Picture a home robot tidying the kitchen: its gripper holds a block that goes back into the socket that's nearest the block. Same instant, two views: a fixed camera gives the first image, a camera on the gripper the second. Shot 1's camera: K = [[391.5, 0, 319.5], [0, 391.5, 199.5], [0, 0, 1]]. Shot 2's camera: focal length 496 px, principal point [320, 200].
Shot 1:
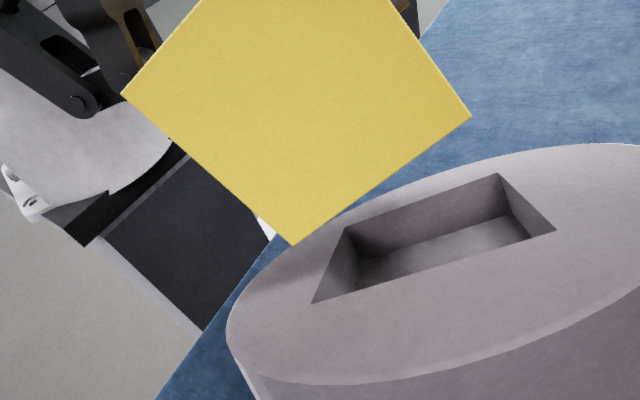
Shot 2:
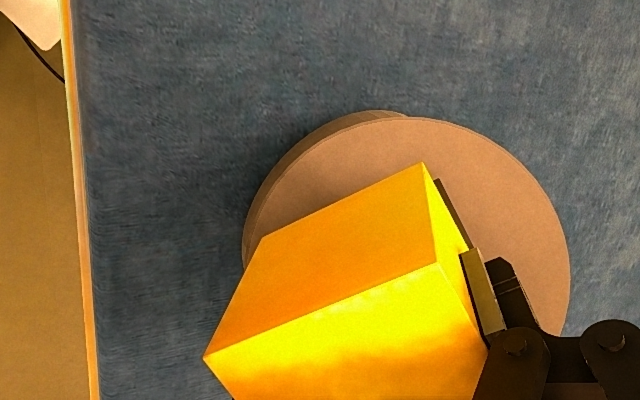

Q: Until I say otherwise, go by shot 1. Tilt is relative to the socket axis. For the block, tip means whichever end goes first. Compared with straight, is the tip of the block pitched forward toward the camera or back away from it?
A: The tip is pitched back away from the camera.
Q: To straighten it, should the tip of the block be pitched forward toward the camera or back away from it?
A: The tip should be pitched forward toward the camera.
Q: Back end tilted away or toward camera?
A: toward
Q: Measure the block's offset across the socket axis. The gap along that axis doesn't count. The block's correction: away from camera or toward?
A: Toward the camera.
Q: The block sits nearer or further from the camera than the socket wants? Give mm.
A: Further, 14.9 mm.
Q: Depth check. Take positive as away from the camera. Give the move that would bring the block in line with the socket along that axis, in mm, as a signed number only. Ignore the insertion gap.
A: -14.9
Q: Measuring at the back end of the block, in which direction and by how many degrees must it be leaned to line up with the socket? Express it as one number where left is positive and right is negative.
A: -17°
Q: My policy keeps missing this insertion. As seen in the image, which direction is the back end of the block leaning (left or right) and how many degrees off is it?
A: Left, 17 degrees
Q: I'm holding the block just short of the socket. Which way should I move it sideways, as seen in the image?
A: Right.
